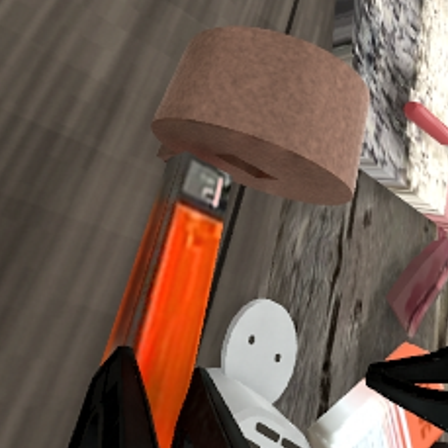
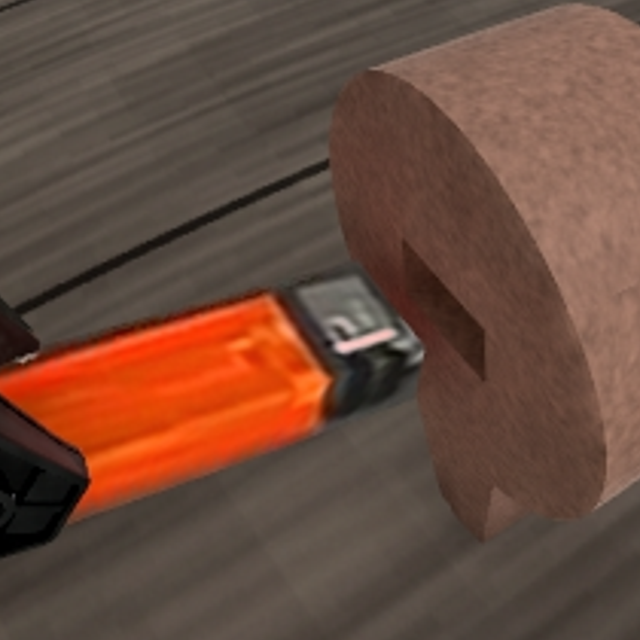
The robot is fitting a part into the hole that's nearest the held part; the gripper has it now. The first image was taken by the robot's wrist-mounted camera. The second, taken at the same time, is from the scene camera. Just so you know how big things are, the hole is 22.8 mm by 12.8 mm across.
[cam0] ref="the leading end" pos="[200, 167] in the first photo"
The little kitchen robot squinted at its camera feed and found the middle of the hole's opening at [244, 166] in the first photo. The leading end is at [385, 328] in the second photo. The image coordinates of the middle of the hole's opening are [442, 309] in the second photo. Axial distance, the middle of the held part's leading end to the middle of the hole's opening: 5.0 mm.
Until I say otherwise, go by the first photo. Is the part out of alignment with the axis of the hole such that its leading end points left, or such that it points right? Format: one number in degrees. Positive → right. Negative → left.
-6
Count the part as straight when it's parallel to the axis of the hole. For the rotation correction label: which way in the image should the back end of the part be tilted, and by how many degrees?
Left, 6°
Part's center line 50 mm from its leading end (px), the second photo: [100, 418]
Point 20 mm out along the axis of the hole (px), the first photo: [226, 223]
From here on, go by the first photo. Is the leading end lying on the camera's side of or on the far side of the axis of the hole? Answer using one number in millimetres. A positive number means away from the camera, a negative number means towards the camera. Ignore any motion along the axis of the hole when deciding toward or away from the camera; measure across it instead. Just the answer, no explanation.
5
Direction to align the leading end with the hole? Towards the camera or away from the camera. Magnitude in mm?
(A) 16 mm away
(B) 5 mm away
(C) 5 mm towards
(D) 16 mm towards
C
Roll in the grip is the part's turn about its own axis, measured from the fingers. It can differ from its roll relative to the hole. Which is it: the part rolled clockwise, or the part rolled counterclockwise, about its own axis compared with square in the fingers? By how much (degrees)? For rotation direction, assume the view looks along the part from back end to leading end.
0°
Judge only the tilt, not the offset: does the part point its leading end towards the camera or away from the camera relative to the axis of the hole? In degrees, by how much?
Away, 12°
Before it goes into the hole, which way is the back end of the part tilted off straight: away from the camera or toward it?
The back end is tilted 12° toward the camera.
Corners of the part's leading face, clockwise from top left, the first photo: [168, 157], [186, 150], [232, 176], [213, 181]
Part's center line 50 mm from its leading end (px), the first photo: [158, 328]
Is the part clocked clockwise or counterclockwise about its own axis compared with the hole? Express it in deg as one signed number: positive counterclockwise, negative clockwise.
-1
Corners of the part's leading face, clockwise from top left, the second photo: [358, 260], [425, 347], [414, 398], [350, 312]
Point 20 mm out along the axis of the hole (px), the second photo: [329, 368]
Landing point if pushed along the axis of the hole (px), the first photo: [205, 154]
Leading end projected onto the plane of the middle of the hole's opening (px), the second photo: [410, 315]
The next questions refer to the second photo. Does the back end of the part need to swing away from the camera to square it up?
Yes
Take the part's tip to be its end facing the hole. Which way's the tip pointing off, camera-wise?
Away from the camera.
